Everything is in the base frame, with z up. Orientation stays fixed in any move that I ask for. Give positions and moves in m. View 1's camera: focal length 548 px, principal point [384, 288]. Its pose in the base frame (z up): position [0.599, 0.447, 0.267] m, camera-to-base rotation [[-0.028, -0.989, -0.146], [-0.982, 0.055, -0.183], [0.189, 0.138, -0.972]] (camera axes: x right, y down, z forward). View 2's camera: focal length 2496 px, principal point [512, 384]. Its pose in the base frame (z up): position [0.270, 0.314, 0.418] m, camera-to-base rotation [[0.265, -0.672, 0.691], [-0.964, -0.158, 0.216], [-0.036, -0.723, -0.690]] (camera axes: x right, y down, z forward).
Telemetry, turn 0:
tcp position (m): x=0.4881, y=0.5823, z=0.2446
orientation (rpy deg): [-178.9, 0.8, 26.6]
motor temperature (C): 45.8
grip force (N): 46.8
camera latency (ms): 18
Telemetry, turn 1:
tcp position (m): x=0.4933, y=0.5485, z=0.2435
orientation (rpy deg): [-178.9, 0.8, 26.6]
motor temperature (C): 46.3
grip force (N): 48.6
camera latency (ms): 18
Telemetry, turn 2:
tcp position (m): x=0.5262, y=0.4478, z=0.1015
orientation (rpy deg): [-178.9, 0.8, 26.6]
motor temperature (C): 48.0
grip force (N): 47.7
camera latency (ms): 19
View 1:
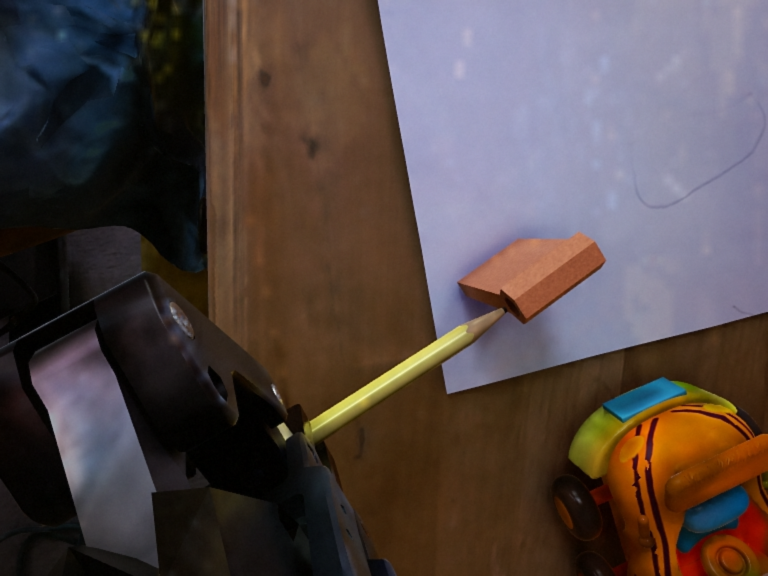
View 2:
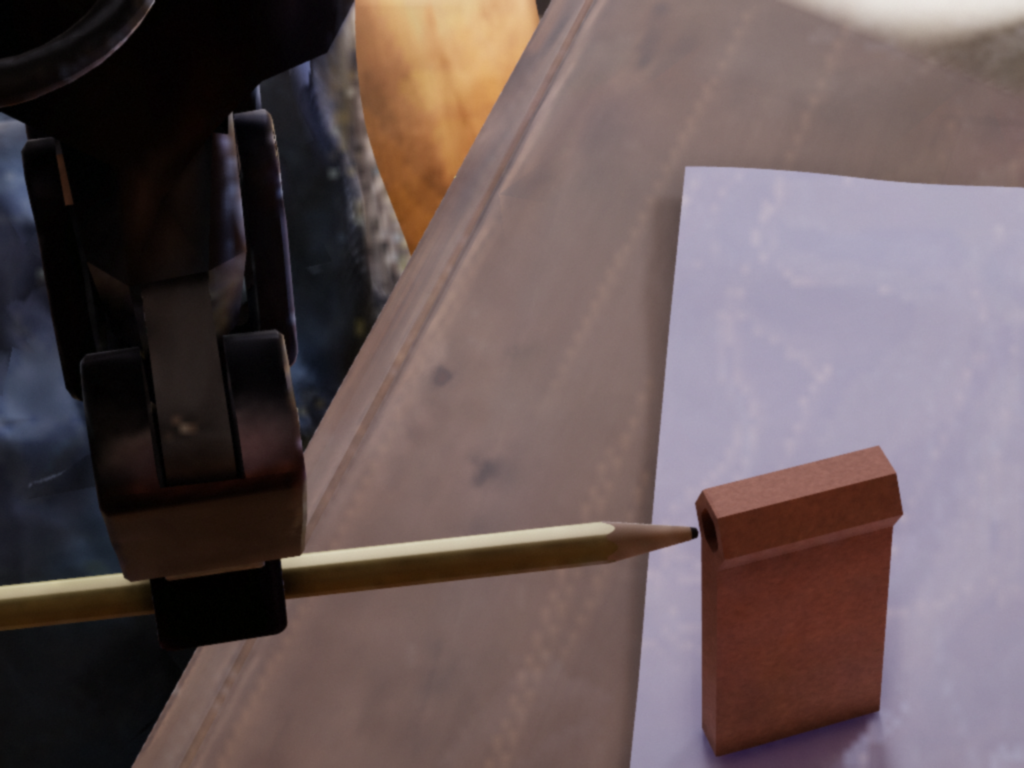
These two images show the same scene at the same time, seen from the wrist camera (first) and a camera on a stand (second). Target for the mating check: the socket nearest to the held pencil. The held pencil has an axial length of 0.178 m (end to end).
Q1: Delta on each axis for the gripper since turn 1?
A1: x=0.0329, y=-0.1007, z=-0.1420
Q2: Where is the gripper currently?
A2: x=0.5262, y=0.4478, z=0.1015
